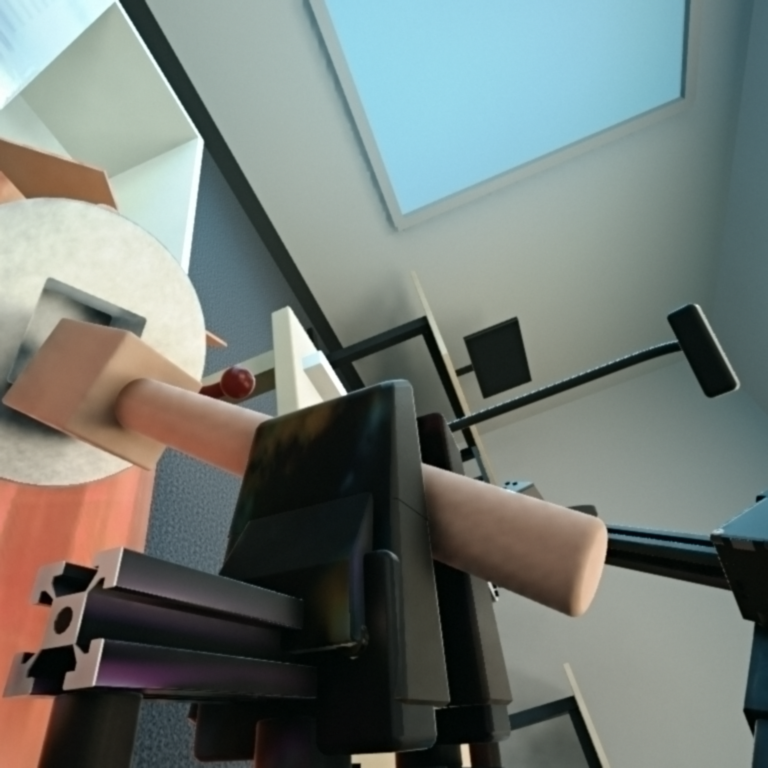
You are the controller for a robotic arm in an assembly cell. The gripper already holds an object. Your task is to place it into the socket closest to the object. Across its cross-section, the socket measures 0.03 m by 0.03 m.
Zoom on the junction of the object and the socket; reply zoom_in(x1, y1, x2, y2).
zoom_in(10, 190, 350, 530)
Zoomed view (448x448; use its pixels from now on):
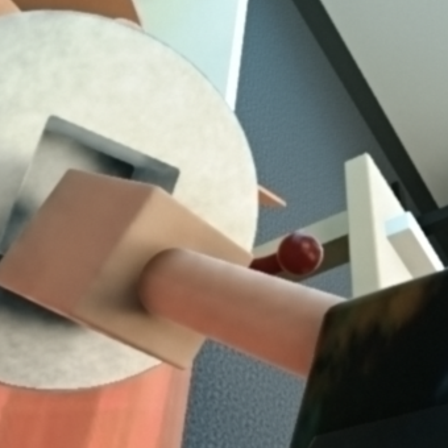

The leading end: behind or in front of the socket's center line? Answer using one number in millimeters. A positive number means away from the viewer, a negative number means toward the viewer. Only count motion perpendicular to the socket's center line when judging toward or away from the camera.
-1.4

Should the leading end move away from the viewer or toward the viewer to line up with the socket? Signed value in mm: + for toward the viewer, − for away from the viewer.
-1.4

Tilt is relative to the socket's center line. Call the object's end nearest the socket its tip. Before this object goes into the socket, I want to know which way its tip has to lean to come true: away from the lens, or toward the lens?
Away from the lens

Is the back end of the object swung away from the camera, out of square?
Yes

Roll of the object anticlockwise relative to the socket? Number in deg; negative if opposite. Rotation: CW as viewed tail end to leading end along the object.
-13.4

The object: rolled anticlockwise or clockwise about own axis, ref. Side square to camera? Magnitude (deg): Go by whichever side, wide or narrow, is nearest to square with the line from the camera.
11.1° clockwise

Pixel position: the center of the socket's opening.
[96, 207]

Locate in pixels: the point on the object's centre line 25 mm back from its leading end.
[149, 274]

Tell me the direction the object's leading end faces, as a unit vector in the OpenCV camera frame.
[-0.81, -0.17, 0.56]

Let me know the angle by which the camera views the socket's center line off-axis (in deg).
23.5

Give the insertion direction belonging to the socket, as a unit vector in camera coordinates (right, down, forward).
[-0.79, -0.11, 0.61]

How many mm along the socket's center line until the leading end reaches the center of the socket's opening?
3.5 mm

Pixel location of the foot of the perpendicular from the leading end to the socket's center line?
[103, 208]

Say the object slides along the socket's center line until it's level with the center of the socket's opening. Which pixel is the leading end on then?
[78, 251]
